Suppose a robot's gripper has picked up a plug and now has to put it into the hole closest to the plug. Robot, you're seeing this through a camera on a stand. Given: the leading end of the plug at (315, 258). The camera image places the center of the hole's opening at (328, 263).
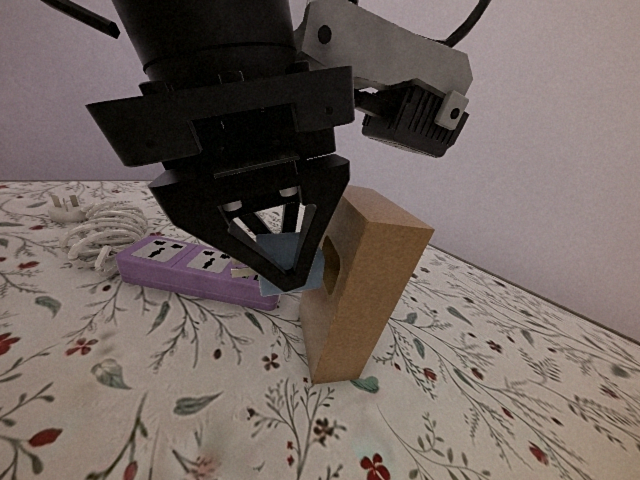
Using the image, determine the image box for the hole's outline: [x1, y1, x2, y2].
[317, 231, 342, 300]
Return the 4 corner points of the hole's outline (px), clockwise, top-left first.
(326, 231), (342, 262), (330, 300), (317, 264)
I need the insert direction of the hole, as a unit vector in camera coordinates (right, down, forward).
[0.95, 0.08, 0.29]
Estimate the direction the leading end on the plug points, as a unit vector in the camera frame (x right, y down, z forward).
[0.94, -0.07, 0.33]
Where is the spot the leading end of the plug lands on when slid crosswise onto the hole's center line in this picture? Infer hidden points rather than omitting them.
(317, 263)
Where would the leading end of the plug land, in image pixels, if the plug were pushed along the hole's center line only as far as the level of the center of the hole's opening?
(325, 259)
